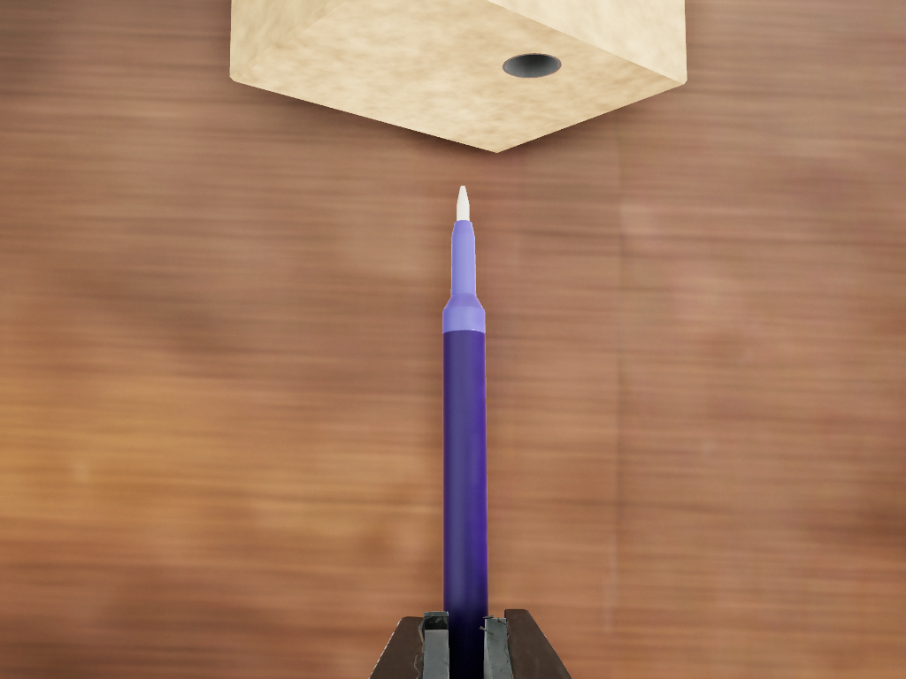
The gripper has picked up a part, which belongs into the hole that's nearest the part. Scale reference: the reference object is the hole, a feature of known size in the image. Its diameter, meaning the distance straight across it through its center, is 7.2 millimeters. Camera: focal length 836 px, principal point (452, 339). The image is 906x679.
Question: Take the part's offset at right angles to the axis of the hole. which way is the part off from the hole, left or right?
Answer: left
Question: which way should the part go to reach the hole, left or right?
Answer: right
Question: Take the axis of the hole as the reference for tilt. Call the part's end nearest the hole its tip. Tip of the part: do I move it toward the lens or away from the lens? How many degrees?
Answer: Toward the lens, 7.2°
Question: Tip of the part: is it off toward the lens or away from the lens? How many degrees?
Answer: Away from the lens, 7.2°
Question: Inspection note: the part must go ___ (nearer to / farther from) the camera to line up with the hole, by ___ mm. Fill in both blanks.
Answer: Farther from, 2.1 mm
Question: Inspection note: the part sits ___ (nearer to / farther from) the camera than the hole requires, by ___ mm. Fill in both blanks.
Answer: Nearer to, 2.1 mm
